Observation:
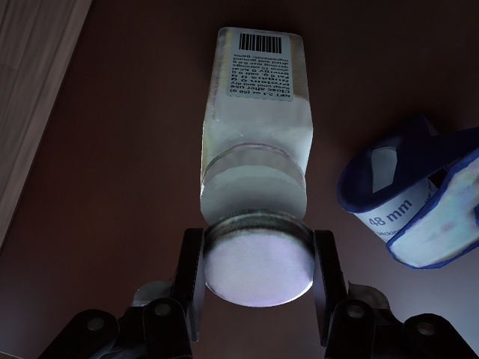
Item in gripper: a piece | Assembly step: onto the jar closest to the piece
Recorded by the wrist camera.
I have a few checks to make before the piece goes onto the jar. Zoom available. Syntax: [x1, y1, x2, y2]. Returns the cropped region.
[140, 129, 370, 359]
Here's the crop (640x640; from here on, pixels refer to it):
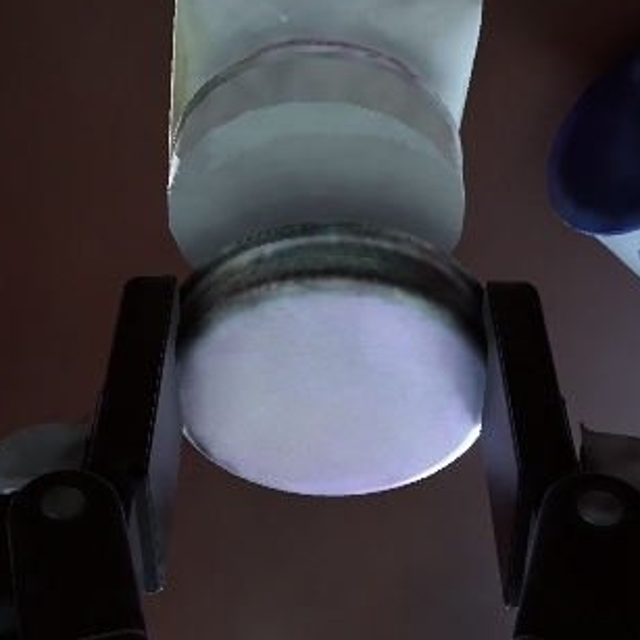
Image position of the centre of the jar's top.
(315, 216)
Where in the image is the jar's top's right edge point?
(465, 219)
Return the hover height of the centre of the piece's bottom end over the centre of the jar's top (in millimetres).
4.7
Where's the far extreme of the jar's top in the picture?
(314, 318)
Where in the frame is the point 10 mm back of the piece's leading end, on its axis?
(330, 394)
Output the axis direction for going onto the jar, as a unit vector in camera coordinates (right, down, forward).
[0.04, -0.65, 0.76]
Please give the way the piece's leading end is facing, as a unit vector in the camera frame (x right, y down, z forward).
[0.03, -0.64, 0.77]
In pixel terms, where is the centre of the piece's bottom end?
(331, 338)
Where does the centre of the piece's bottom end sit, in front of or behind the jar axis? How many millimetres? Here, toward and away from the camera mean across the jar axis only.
18.3 mm behind
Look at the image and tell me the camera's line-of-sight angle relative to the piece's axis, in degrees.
47
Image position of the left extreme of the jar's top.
(165, 213)
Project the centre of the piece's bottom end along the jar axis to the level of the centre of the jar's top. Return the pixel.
(331, 312)
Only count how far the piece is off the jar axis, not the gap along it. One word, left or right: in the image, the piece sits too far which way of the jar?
right
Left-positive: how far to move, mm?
2.4 mm
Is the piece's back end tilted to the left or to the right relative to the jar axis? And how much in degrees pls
0 deg
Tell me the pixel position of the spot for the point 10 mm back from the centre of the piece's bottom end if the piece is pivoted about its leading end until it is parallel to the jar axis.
(330, 395)
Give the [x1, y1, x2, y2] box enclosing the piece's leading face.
[166, 219, 496, 440]
